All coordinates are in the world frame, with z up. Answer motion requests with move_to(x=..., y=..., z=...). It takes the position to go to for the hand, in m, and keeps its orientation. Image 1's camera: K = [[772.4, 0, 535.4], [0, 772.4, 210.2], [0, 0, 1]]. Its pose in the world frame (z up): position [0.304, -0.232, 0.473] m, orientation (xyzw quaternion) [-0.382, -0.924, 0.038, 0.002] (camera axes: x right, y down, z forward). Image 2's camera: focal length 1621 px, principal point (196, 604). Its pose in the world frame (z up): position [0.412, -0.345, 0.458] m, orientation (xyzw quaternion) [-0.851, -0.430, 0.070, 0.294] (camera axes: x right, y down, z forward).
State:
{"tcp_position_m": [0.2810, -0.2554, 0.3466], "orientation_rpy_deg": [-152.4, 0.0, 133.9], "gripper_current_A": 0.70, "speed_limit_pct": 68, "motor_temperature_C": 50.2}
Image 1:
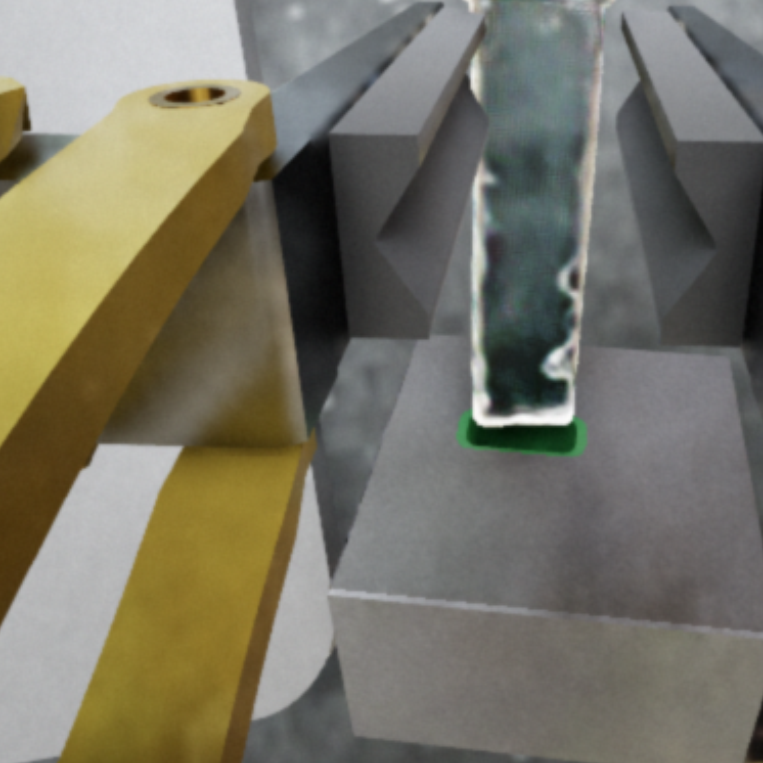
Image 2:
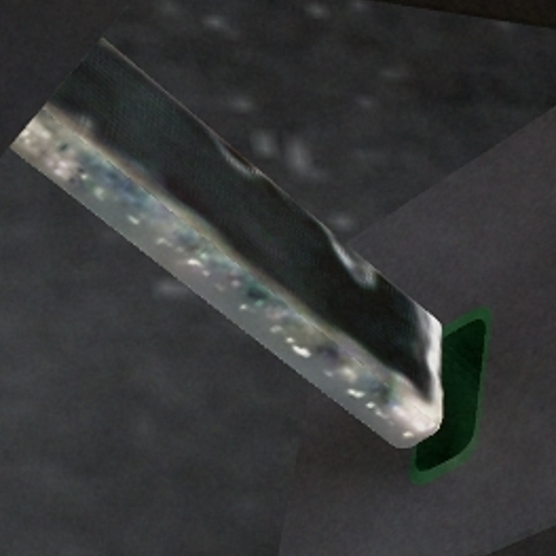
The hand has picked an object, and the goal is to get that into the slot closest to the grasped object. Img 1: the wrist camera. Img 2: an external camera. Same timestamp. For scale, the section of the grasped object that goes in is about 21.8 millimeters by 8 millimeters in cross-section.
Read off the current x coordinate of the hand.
0.2810
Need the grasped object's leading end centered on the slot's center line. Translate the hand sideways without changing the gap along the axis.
move_to(x=0.2819, y=-0.2547, z=0.3483)
